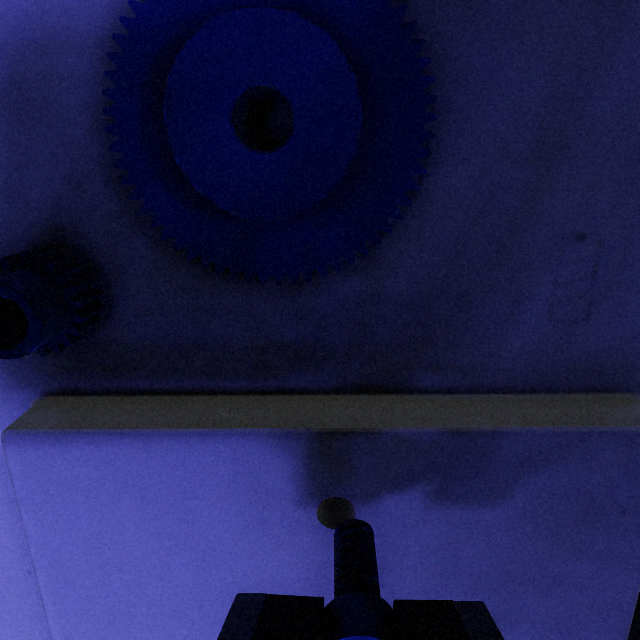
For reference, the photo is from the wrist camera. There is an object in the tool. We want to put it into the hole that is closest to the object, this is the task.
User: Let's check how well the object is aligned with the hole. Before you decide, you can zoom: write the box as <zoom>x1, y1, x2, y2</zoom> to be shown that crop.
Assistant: <zoom>240, 360, 520, 640</zoom>
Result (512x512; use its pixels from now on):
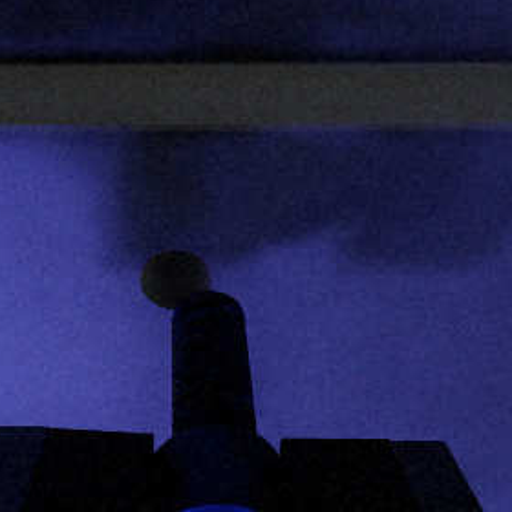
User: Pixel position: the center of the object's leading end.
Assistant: (208, 316)
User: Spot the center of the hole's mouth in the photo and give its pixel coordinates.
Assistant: (175, 280)
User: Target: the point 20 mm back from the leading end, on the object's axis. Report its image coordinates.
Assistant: (214, 475)
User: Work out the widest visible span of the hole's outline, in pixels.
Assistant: 70 px
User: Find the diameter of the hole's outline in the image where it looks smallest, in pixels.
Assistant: 58 px
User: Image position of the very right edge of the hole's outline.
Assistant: (211, 279)
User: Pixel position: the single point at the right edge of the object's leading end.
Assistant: (244, 315)
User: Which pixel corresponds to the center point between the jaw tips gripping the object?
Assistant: (215, 503)
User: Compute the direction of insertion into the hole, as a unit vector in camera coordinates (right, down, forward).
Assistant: [0.01, -0.31, 0.95]
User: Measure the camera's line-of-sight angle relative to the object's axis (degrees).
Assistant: 42°
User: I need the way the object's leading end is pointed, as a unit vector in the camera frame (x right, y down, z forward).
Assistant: [0.04, -0.31, 0.95]
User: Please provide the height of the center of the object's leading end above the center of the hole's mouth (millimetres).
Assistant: 11.5 mm
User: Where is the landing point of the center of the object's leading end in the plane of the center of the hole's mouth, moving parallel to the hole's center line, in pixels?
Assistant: (203, 250)
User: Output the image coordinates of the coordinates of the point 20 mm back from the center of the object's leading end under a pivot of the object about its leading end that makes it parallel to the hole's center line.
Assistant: (219, 474)
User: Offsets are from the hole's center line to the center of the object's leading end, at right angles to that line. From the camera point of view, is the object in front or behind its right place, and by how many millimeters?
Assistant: In front, 4.6 mm
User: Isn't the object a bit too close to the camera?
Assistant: Yes
